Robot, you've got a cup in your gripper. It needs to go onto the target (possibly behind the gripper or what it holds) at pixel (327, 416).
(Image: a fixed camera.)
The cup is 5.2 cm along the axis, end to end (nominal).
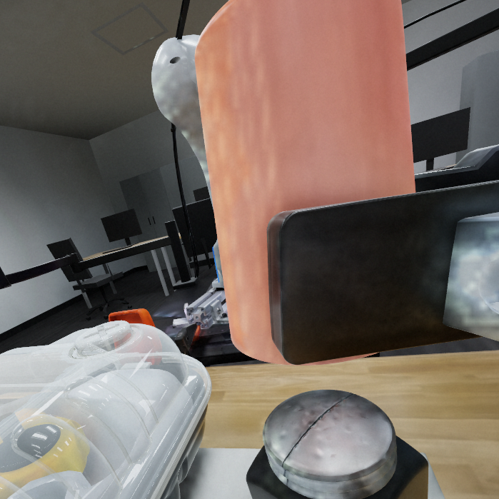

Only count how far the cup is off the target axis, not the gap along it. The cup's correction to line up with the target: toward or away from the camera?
Toward

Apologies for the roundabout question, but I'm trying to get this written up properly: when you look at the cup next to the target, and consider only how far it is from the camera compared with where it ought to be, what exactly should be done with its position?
Move it closer to the camera

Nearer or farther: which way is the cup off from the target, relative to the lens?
Farther
